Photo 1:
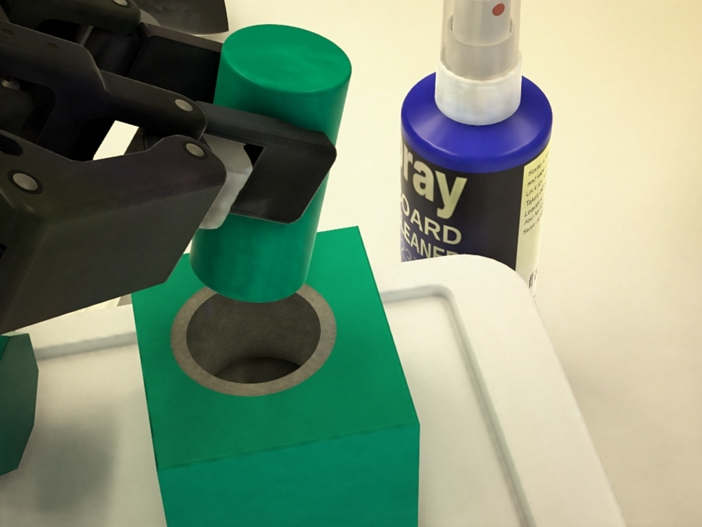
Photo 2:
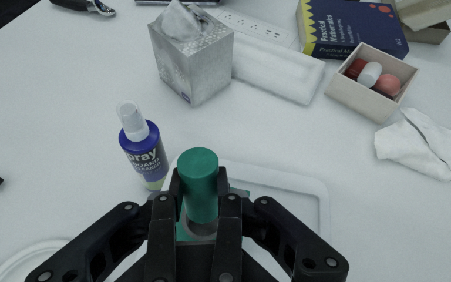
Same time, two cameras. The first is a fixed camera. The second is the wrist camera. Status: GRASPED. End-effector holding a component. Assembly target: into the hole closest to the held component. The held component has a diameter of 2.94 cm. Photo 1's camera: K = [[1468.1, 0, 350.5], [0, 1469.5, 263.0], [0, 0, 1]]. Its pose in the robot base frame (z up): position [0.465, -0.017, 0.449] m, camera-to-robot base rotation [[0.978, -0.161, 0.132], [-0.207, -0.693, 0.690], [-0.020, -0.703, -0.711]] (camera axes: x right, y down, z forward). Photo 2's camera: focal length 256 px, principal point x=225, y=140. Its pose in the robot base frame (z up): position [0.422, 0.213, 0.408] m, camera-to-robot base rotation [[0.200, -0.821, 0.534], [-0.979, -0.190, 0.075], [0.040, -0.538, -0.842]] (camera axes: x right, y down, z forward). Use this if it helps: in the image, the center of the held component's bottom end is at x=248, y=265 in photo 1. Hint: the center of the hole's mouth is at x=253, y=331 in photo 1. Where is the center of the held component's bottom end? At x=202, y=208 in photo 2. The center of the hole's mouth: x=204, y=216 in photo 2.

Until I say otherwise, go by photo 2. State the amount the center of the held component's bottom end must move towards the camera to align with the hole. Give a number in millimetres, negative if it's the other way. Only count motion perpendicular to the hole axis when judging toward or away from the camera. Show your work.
Photo 2: bottom at x=202, y=208, hole at x=204, y=216
Photo 1: bottom at x=248, y=265, hole at x=253, y=331
Let g be the gap along the axis, d the offset away from photo 2's camera, and s the offset to the right in photo 2
s ≈ -0.3 mm
In photo 2 it looks 7.2 mm out along the axis: 0.28 g + 0.96 d = 7.2
In photo 1 it looks 16.4 mm out along the axis: 0.67 g + 0.31 d - 0.67 s = 16.4
Solving: g = 23.9 mm, d = 0.5 mm
Answer: 0.5

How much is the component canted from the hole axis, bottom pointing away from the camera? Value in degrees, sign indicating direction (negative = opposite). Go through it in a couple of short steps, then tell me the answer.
If it were straight, the component would be seen about 18° from end-on
It's seen about 32° from end-on
Its tail end leans 32 - 18 = 14° away from the camera, so its bottom points towards the camera
Answer: -14

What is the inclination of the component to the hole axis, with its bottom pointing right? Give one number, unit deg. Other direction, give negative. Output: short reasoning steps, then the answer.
Bottom at x=202, y=208
50 mm back along its center line: x=198, y=170
If it were straight, that would be at x=200, y=185
The difference has a component of 0.2 px left
At about 1.42 px/mm, that's 0.2 / 1.42 = 0.1 mm
Its tail end leans asin(0.1 / 50) = 0° that way
Answer: 0

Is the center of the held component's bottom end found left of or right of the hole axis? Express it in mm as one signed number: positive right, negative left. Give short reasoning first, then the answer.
Bottom at x=202, y=208, hole at x=204, y=216
Gap along the axis ≈ 23.8 mm
Pushed straight in, it lands at x=203, y=216
Its miss has a component of 0.3 px left
Scale that way ≈ 1.08 px/mm
Offset = 0.3 / 1.08 = 0.3 mm
Answer: -0.3
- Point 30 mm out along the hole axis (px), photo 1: x=245, y=249
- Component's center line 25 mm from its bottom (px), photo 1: x=263, y=183
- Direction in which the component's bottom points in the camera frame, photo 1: [-0.19, 0.78, 0.60]
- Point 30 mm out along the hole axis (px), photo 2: x=203, y=206
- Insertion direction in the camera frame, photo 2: [-0.04, 0.54, 0.84]
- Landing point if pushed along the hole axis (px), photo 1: x=254, y=330
